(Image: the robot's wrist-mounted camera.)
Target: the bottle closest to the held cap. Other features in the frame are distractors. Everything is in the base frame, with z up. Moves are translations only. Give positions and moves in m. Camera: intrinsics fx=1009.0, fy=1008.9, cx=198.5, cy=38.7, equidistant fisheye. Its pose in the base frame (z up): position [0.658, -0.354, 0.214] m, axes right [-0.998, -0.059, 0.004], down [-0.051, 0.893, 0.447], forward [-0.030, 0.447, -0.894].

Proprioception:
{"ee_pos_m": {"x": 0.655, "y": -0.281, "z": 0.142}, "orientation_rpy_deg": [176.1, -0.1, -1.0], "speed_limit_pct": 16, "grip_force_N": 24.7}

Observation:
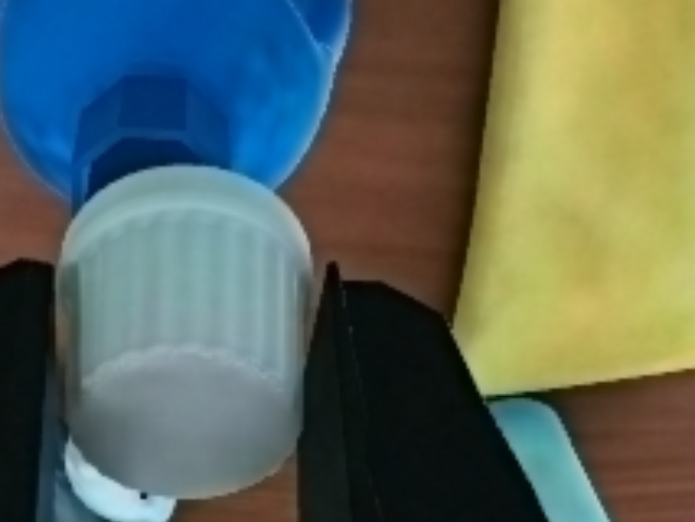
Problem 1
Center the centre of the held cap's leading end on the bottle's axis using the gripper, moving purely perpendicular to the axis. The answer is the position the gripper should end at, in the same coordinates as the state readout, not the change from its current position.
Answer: {"x": 0.659, "y": -0.276, "z": 0.142}
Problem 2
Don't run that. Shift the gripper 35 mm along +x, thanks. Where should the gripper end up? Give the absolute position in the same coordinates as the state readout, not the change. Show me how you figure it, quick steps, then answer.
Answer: Now at {"x": 0.655, "y": -0.281, "z": 0.142}
Move by {"x": 0.035, "y": 0.000, "z": 0.000}
x: 0.655 + 0.035 = 0.690
y: -0.281 + 0.000 = -0.281
z: 0.142 + 0.000 = 0.142
Answer: {"x": 0.690, "y": -0.281, "z": 0.142}
